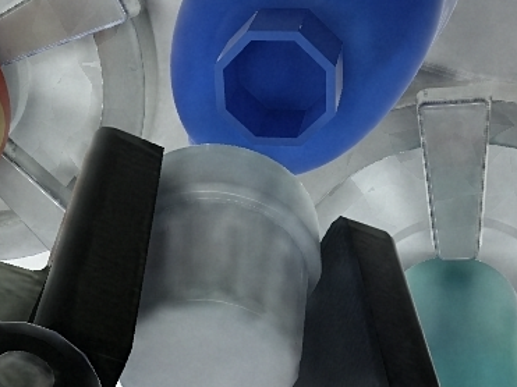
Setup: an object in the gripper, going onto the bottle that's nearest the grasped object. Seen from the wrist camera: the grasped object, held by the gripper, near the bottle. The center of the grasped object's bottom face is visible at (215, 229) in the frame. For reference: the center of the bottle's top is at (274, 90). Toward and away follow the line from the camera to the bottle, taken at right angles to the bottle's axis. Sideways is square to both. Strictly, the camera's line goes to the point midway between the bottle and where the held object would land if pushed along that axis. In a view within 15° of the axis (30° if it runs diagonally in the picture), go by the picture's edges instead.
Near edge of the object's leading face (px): (253, 147)
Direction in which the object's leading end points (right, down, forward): [0.04, -0.61, 0.79]
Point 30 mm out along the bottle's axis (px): (234, 179)
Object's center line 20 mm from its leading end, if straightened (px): (173, 325)
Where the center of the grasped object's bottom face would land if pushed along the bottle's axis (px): (266, 114)
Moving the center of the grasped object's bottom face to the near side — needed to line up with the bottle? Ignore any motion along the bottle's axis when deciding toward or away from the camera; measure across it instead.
Yes
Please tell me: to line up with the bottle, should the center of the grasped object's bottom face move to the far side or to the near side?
Near side
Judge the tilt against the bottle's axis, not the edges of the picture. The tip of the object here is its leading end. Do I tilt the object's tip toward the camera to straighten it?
No.
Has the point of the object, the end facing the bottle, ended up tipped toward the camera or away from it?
Toward the camera
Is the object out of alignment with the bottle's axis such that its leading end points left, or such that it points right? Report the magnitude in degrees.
Left, 12 deg
